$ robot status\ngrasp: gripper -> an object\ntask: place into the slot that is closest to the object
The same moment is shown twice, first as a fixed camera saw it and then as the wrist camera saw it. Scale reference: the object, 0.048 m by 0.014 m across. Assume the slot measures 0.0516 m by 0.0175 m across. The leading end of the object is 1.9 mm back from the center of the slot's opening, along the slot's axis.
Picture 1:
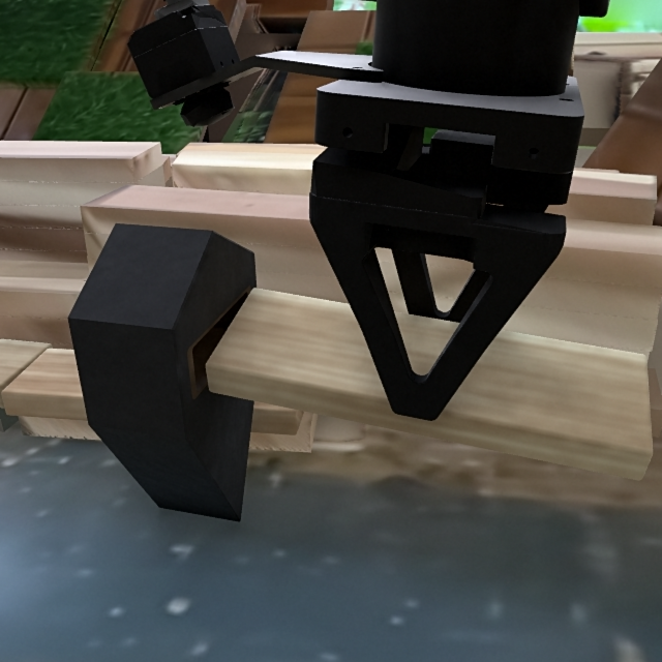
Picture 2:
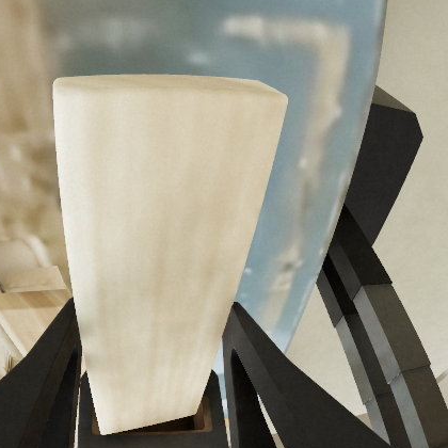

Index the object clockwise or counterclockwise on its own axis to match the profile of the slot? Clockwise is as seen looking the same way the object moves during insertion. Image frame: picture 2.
clockwise
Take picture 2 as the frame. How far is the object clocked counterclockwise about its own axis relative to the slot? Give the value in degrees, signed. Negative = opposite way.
13
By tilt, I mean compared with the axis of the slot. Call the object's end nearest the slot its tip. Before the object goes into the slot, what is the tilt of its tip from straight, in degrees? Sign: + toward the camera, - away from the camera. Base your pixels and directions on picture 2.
+4°
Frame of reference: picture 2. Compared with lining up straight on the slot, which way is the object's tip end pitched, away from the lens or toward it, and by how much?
Toward the lens, 4°
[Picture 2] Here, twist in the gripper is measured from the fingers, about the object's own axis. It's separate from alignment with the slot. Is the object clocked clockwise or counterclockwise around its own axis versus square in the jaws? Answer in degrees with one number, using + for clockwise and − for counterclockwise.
-15
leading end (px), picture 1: [231, 336]
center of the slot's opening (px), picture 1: [223, 338]
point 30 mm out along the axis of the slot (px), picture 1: [300, 347]
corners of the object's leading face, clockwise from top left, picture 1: [252, 285], [255, 313], [208, 393], [203, 364]
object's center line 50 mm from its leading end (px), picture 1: [360, 360]
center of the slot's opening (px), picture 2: [151, 415]
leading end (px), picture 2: [146, 413]
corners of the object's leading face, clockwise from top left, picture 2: [95, 410], [188, 391], [197, 414], [101, 436]
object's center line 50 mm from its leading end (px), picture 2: [150, 360]
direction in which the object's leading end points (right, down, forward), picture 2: [-0.09, 0.74, 0.66]
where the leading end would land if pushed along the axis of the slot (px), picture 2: [146, 414]
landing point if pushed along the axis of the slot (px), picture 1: [226, 336]
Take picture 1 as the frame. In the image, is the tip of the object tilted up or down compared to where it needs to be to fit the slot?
up
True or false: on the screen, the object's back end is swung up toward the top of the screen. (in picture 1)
False
